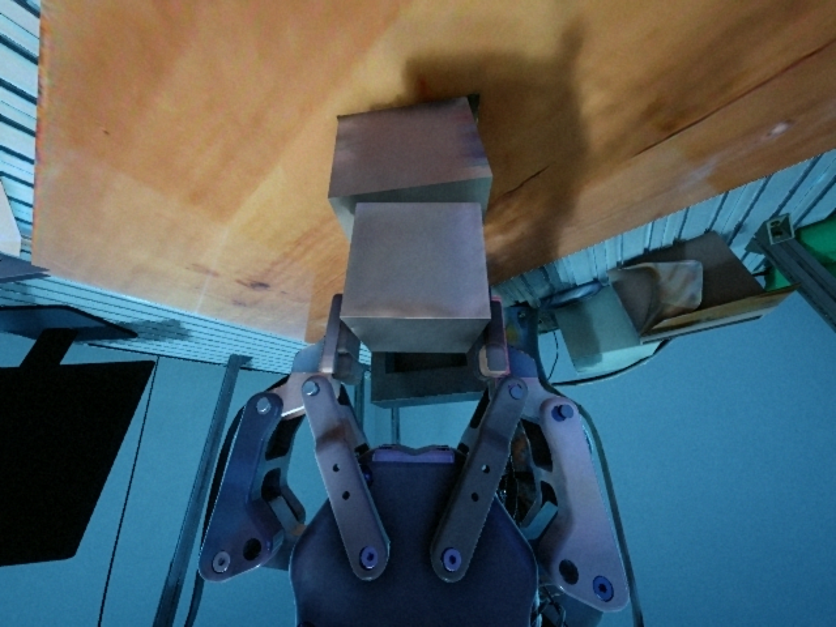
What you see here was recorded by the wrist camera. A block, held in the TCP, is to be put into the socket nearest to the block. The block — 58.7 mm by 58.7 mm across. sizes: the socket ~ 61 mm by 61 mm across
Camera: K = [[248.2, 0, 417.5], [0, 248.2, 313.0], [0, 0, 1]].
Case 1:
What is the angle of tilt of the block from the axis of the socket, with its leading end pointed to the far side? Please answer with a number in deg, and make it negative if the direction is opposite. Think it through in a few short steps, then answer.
If it were straight, the block would be seen about 29° from end-on
It's seen about 23° from end-on
Its tail end leans 29 - 23 = 6° to the near side, so its leading end points to the far side
Final answer: 6
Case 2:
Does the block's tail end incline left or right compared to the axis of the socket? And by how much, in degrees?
4 degrees right
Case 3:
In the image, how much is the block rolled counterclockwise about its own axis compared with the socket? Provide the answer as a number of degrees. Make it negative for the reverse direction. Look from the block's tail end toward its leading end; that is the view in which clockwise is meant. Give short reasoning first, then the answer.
Across its leading end, its midline runs from [374, 307] to [464, 308]
Matched to the socket, that would run from [374, 311] to [464, 304]
So it's rolled about 6° clockwise
Final answer: -6
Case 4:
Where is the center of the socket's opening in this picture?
[422, 331]
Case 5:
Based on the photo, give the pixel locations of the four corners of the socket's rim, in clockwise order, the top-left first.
[384, 302], [455, 293], [467, 365], [385, 373]
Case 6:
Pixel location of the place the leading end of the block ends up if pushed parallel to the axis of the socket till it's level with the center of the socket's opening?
[425, 331]
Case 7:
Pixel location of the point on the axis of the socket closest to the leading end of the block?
[416, 308]
